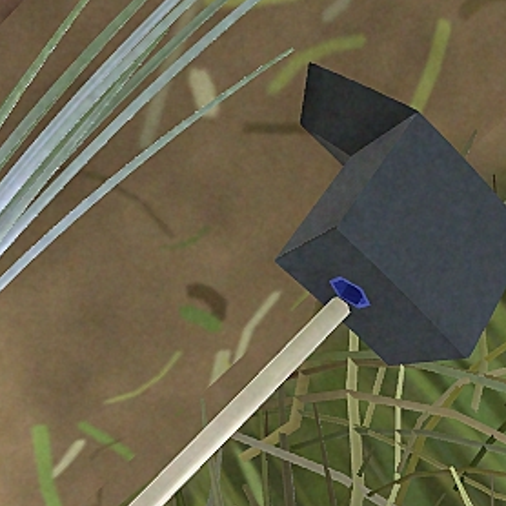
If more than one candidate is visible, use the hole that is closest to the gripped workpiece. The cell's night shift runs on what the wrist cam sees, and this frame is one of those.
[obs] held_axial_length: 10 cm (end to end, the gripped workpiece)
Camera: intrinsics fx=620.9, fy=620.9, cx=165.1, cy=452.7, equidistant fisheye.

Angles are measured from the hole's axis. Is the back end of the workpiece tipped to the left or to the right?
left
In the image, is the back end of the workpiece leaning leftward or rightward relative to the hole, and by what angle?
Leftward, 9°
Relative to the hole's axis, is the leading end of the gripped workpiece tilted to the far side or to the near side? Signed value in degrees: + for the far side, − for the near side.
-1
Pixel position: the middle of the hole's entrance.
(349, 292)
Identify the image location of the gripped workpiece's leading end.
(341, 305)
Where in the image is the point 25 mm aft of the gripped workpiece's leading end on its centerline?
(262, 386)
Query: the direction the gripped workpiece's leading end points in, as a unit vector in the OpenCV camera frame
[0.70, -0.71, 0.06]
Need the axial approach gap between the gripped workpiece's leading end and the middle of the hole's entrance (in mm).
3.5
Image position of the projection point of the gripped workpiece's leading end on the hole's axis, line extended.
(341, 304)
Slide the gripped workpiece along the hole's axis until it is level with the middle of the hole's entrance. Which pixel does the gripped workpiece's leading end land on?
(349, 293)
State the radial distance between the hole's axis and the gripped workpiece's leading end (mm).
0.1
